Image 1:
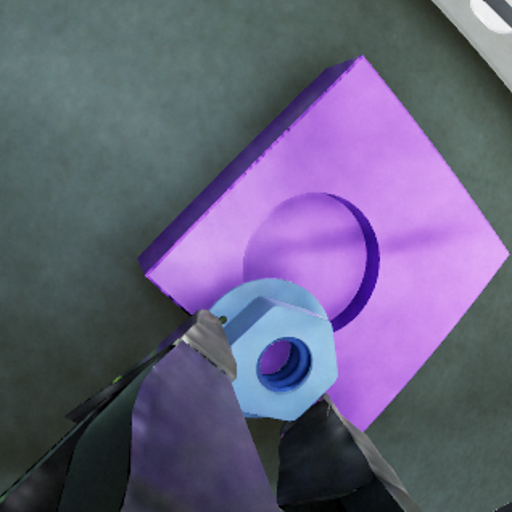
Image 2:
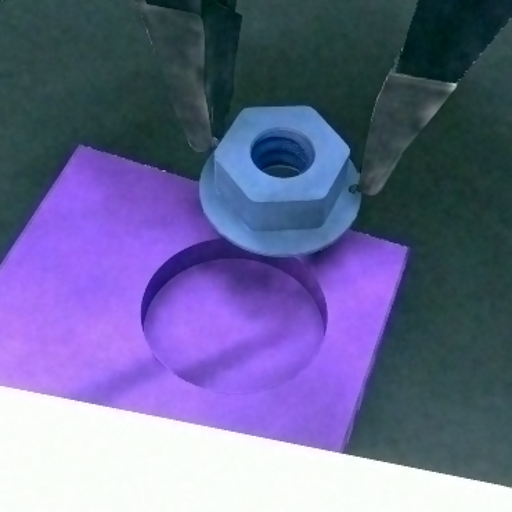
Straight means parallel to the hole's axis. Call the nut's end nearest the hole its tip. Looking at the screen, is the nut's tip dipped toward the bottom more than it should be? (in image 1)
Yes

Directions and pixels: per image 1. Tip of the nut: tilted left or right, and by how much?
Left by 2.8°

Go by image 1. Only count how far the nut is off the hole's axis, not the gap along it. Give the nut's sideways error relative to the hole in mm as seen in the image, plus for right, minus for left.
-18 mm

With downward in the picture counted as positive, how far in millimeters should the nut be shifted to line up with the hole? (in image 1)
-16 mm

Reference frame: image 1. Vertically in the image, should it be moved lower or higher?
Higher

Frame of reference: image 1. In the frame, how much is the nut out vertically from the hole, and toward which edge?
16 mm, toward the bottom edge
